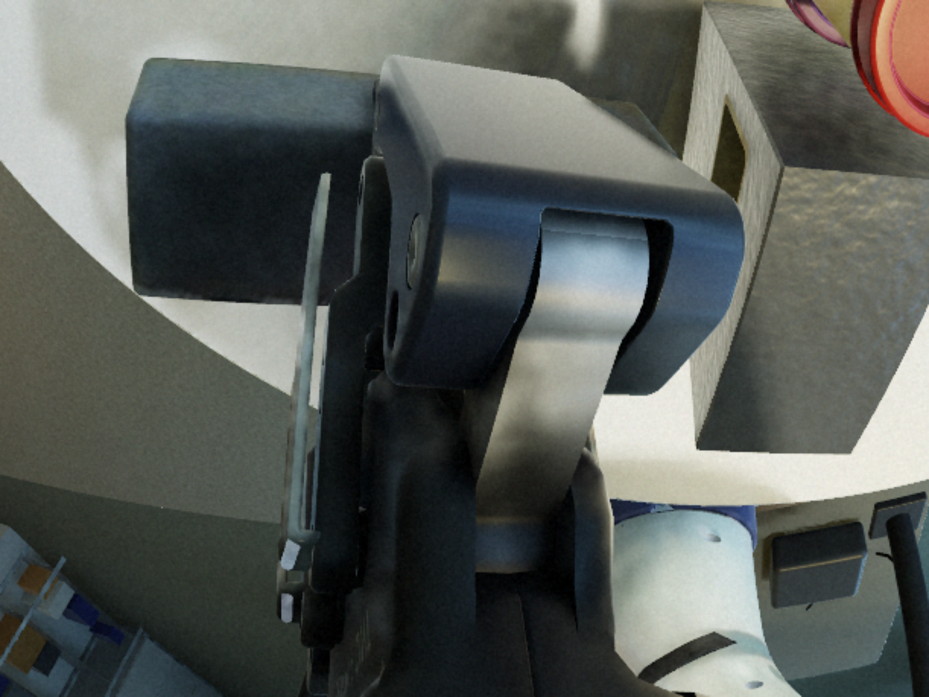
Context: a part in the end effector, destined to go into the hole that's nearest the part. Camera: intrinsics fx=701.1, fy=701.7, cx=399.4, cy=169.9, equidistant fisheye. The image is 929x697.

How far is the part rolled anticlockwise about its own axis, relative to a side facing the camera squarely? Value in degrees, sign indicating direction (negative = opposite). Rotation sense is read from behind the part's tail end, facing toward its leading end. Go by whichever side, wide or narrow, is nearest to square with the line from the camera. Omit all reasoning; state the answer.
-36
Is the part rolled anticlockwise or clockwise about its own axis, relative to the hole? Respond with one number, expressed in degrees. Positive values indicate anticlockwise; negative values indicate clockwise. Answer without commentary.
-3
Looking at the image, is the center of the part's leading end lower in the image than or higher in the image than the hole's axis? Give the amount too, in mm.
Higher, 0.5 mm
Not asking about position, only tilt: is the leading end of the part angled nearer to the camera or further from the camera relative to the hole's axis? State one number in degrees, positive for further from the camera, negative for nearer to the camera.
27
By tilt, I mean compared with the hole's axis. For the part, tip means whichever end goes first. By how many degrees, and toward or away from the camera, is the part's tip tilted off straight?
27 degrees, away from the camera.
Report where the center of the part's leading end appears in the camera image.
(627,207)
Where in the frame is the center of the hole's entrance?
(717,216)
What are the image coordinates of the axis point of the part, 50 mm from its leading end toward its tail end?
(451,197)
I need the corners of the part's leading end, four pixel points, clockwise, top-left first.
(638,102), (684,158), (613,308), (580,244)
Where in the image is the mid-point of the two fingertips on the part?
(399,181)
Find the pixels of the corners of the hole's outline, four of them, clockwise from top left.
(725,99), (746,156), (704,330), (694,260)
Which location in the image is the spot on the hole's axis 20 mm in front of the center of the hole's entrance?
(646,210)
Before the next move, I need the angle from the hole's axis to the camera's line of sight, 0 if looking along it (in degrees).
78°
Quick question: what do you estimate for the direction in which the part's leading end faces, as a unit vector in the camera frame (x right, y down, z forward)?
[0.97, 0.06, 0.23]
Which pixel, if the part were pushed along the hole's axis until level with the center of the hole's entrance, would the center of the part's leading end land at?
(718,214)
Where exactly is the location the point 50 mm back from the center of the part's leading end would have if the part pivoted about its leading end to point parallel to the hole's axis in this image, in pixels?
(445,191)
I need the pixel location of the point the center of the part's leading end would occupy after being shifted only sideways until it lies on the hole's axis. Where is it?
(627,208)
